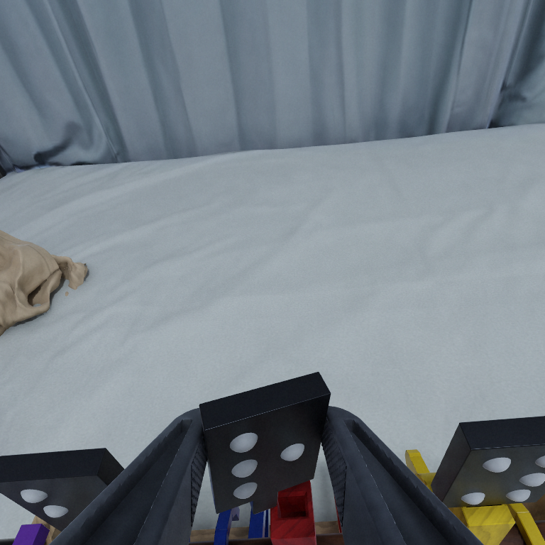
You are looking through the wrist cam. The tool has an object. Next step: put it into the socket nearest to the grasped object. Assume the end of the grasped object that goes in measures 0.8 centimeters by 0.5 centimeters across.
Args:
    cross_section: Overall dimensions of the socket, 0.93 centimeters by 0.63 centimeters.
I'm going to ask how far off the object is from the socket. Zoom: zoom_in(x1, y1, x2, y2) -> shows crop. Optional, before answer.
zoom_in(190, 405, 330, 545)
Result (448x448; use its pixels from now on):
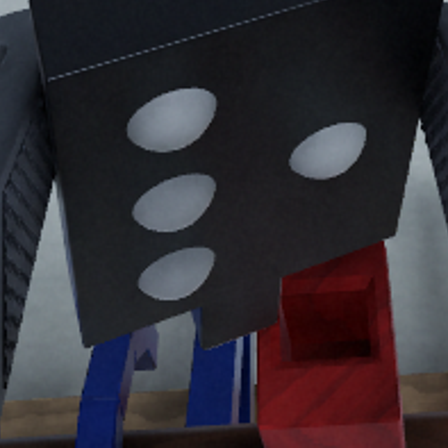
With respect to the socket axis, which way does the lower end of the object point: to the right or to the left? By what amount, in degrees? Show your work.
Lower end at (232, 322)
50 mm back along its center line: (242, 34)
If it were straight, that would be at (147, 47)
The difference has a component of 95.2 px to the right
At about 13.49 px/mm, that's 95.2 / 13.49 = 7.1 mm
Its top leans asin(7.1 / 50) = 8° that way, so its lower end points to the left
So: 8° left
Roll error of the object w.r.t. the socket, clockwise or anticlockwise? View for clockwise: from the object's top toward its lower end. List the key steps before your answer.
Across its lower end, its midline runs from (199, 335) to (265, 310)
Matched to the socket, that would run from (197, 322) to (267, 322)
So it's rolled about 18° anticlockwise
So: Anticlockwise
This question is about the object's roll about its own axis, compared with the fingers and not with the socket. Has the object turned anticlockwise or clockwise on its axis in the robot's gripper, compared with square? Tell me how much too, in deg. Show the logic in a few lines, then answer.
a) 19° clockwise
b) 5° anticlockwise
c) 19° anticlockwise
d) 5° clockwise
Across its lower end, its midline runs from (199, 335) to (265, 310)
Square in the fingers, that would run from (197, 322) to (267, 323)
So it's rolled about 19° anticlockwise
So: c
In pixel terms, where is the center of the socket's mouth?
(323, 321)
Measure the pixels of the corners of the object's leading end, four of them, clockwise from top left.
(193, 314), (259, 290), (272, 331), (205, 356)
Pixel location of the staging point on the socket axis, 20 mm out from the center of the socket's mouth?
(306, 232)
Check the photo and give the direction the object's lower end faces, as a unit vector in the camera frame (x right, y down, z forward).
[-0.03, 0.81, 0.58]
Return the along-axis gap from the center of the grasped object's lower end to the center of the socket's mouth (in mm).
4.2
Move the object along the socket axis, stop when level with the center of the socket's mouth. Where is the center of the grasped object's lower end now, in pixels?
(237, 339)
